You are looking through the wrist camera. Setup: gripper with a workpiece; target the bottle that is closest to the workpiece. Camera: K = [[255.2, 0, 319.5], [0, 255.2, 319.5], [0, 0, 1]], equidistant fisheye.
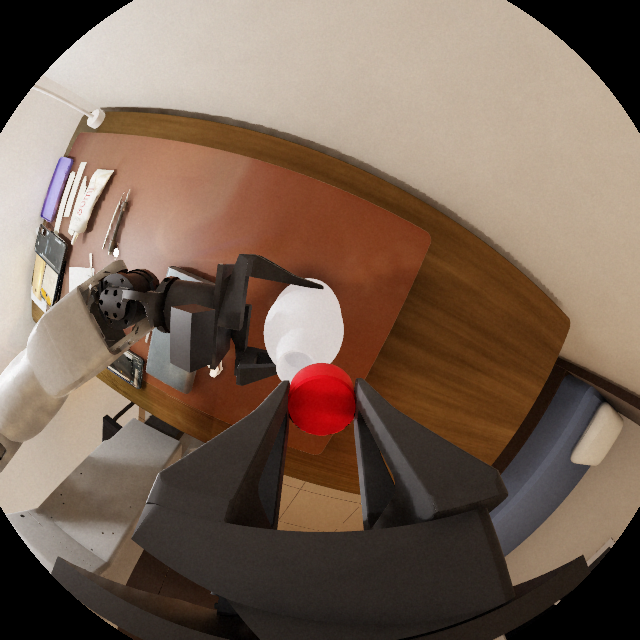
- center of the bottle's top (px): (296, 369)
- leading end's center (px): (321, 392)
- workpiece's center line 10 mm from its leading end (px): (321, 402)
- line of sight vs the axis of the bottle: 23°
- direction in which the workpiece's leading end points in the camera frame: [-0.01, -0.18, 0.98]
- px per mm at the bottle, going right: 1.7
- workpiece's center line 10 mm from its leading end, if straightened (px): (321, 402)
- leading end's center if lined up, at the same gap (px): (291, 394)
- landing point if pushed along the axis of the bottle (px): (320, 367)
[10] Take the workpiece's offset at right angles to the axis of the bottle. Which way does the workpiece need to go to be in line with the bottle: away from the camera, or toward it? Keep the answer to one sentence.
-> It needs to go away from the camera.
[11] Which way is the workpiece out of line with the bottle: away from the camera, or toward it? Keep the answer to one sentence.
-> It is out of line toward the camera.
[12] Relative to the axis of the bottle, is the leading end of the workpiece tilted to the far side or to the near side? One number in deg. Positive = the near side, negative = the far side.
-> -1
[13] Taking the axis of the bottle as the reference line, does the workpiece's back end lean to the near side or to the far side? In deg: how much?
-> near side, 1°
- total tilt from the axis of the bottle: 1°
